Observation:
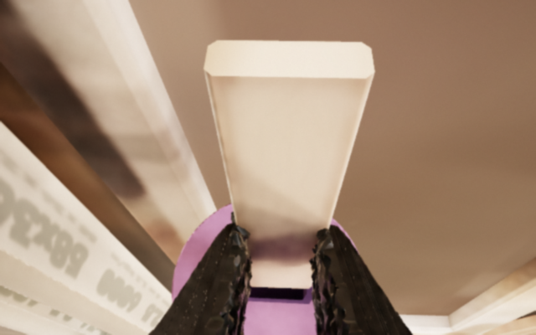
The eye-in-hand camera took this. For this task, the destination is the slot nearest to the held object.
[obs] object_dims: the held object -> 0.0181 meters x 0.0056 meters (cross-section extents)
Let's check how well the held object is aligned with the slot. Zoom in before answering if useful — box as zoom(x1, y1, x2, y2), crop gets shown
zoom(190, 130, 380, 320)
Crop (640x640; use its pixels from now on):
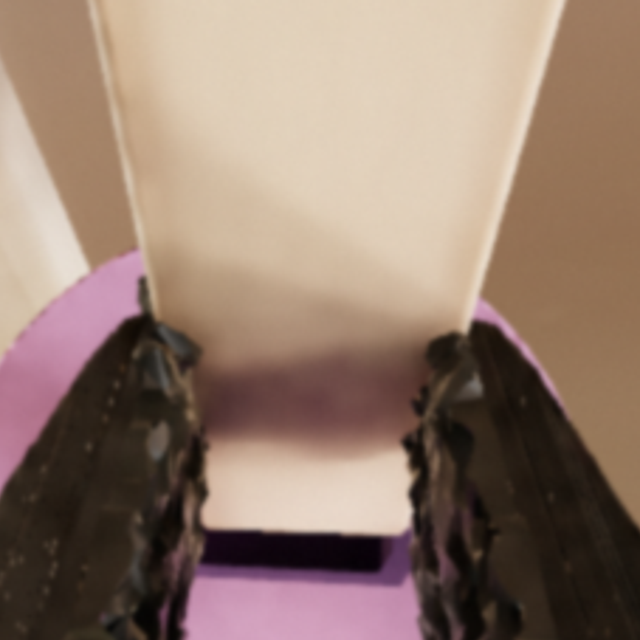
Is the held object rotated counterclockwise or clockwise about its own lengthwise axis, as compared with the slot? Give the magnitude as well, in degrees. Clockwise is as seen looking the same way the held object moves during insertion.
1 degree counterclockwise
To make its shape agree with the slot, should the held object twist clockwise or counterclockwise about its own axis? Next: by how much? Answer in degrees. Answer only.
1 degree clockwise
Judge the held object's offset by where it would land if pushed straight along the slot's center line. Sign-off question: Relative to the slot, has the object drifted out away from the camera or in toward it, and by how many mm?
In toward the camera, 3 mm
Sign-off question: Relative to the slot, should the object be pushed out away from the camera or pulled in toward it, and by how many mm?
Out away from the camera, 3 mm
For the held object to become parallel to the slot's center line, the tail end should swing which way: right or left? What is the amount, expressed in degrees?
1 degree left
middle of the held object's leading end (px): (303, 498)
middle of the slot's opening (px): (264, 504)
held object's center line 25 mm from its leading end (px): (308, 390)
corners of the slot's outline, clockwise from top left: (142, 439), (392, 449), (392, 574), (129, 561)
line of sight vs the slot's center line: 16 degrees
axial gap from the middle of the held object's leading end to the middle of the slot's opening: 11 mm
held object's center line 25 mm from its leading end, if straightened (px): (302, 390)
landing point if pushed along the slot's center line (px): (304, 534)
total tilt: 1 degree
